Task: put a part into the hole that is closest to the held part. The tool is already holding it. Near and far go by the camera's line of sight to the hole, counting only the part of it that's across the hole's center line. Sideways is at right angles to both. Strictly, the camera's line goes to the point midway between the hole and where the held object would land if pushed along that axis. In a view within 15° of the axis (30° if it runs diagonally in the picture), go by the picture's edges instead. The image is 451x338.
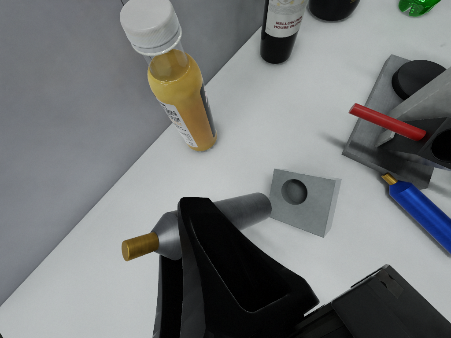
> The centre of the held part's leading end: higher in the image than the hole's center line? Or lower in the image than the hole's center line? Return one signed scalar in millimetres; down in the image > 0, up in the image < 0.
4.6
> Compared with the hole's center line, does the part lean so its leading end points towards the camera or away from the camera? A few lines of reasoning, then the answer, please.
If it were straight, the part would be seen about 31° from end-on
It's seen about 34° from end-on
Its back end leans 34 - 31 = 3° away from the camera, so its leading end points towards the camera
Answer: Towards
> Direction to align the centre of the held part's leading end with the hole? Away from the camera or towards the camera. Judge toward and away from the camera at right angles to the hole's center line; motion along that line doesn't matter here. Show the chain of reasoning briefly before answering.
Leading end at (259,206), hole at (293,191)
Gap along the axis ≈ 43.4 mm
Pushed straight in, it lands at (277,200)
Its miss has a component of 17.9 px away from the camera
Scale that way ≈ 0.83 px/mm
Offset = 17.9 / 0.83 = 21.6 mm
Answer: Towards
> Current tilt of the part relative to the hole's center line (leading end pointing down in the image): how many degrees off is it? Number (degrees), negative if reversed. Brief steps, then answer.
Leading end at (259,206)
50 mm back along its center line: (225,217)
If it were straight, that would be at (228,215)
The difference has a component of 1.1 px down in the image
At about 1.3 px/mm, that's 1.1 / 1.3 = 0.8 mm
Its back end leans asin(0.8 / 50) = 1° that way, so its leading end points up in the image
Answer: -1
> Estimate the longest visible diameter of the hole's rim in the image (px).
27 px
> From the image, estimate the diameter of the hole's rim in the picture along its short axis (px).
25 px
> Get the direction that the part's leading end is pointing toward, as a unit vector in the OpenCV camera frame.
[0.68, -0.03, 0.74]
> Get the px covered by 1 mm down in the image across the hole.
0.9
